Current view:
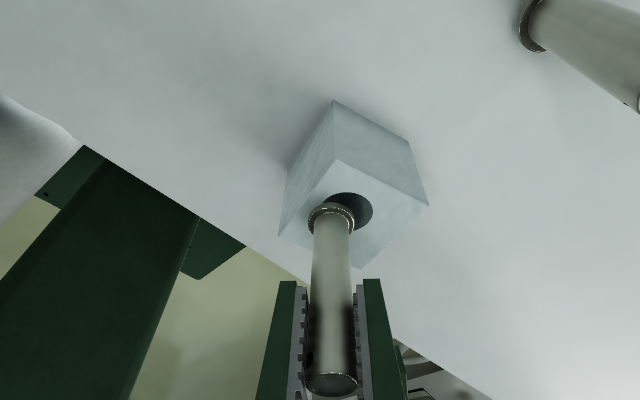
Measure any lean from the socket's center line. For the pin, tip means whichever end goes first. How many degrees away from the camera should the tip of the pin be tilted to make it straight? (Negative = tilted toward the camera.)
-3°
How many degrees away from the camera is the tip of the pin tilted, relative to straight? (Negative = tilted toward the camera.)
3°
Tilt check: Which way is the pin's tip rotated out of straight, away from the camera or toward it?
The tip is rotated 3° away from the camera.
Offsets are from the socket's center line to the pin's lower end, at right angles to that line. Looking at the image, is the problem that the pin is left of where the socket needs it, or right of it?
It's left of it.
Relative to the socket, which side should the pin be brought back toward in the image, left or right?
Right
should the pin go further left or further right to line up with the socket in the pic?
further right
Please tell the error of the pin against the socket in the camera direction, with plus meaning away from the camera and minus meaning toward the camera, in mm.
+2 mm
